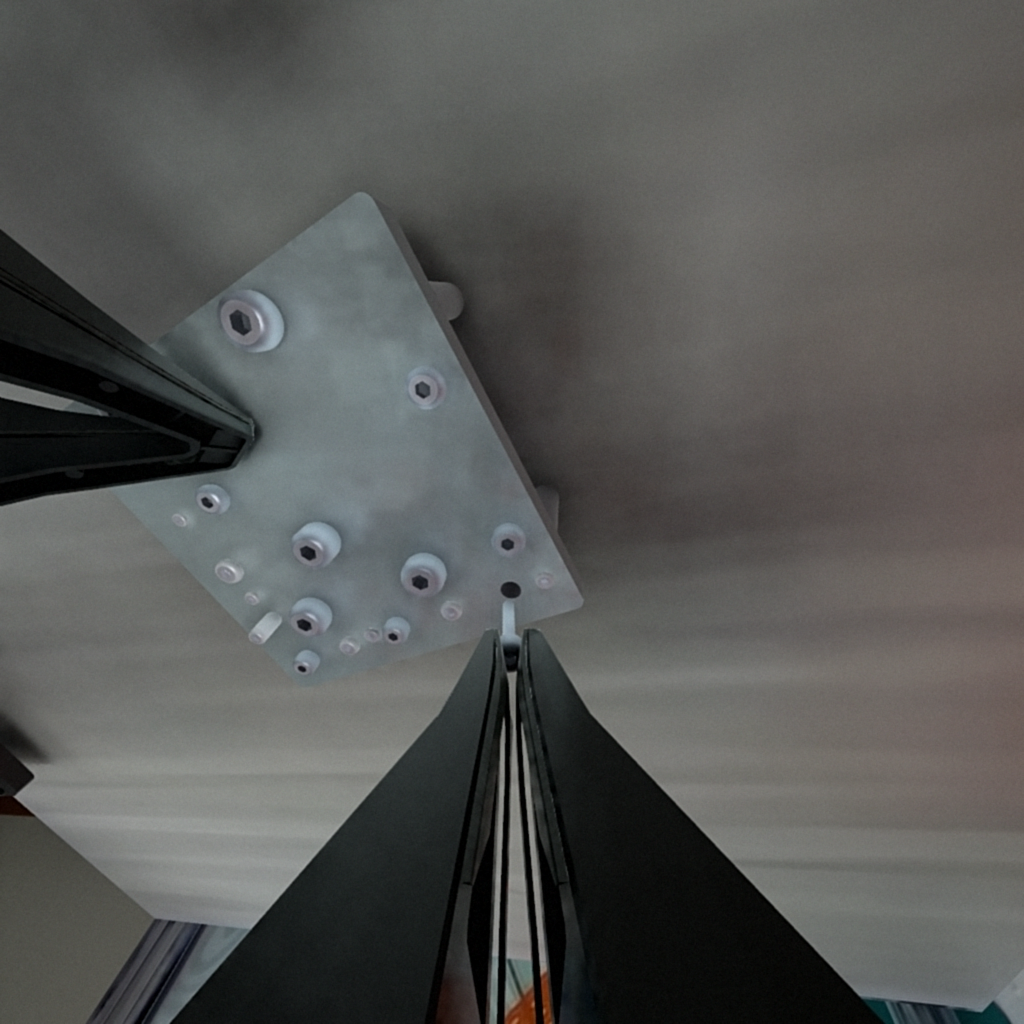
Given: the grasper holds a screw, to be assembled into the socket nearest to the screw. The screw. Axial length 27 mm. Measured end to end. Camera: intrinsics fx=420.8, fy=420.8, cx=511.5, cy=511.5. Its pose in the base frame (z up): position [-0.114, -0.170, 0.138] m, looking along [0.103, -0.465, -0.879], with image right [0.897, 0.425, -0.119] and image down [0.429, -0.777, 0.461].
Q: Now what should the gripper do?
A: Swing the screw's tail end 5.6° left and 14.4° away from the camera, pivoting on its leading end. Shift the screw 2.8 mm toward the camera. Then slide it straight in.
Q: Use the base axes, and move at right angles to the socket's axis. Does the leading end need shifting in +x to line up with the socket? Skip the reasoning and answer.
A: No
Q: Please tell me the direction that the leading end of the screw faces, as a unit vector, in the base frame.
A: [-0.02, -0.27, -0.96]
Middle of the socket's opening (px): [510, 590]
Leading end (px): [508, 604]
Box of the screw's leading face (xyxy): [502, 599, 513, 609]
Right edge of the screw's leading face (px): [513, 605]
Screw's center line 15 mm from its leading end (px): [508, 631]
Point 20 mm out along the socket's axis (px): [501, 639]
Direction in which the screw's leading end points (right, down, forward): [-0.02, -0.25, 0.97]
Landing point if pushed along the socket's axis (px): [509, 597]
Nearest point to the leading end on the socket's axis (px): [509, 597]
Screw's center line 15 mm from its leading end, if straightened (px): [500, 642]
